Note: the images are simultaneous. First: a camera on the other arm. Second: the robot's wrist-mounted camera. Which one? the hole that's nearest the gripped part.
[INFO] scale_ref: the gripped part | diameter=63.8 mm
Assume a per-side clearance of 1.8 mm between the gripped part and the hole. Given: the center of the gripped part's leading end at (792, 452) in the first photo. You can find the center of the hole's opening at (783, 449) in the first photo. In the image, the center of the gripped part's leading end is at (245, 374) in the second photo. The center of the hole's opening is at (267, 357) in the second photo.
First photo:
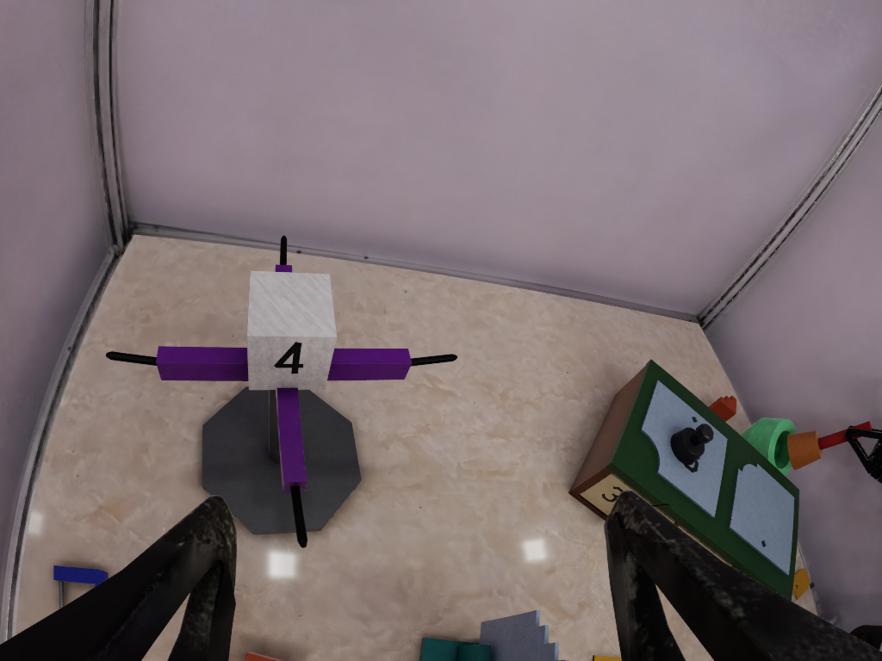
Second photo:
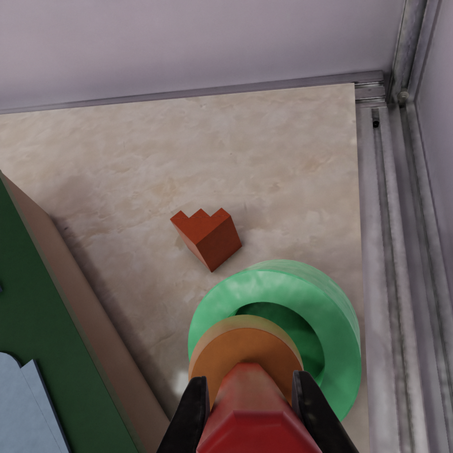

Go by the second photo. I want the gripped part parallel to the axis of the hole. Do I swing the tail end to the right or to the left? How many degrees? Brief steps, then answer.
Leading end at (245, 374)
50 mm back along its center line: (247, 387)
If it were straight, that would be at (211, 424)
The difference has a component of 32.5 px to the right
At about 2.29 px/mm, that's 32.5 / 2.29 = 14.2 mm
Its tail end leans asin(14.2 / 50) = 16° that way, so its leading end points to the left
Answer: left, 16 degrees
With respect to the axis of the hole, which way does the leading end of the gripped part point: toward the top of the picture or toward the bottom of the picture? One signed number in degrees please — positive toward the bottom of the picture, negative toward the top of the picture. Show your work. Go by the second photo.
Leading end at (245, 374)
50 mm back along its center line: (247, 387)
If it were straight, that would be at (211, 424)
The difference has a component of 37.1 px toward the top of the picture
At about 2.34 px/mm, that's 37.1 / 2.34 = 15.9 mm
Its tail end leans asin(15.9 / 50) = 19° that way, so its leading end points toward the bottom of the picture
Answer: 19
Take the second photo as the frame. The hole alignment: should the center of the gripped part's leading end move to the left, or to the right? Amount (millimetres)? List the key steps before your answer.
Leading end at (245, 374), hole at (267, 357)
Gap along the axis ≈ 22.6 mm
Pushed straight in, it lands at (256, 358)
Its miss has a component of 10.9 px to the left
Scale that way ≈ 1.62 px/mm
Offset = 10.9 / 1.62 = 6.7 mm
Answer: right, 6.7 mm
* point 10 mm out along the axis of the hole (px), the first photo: (788, 450)
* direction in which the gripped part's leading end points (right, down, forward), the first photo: [-0.54, 0.36, 0.76]
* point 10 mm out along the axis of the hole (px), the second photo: (263, 363)
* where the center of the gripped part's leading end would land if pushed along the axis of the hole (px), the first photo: (781, 451)
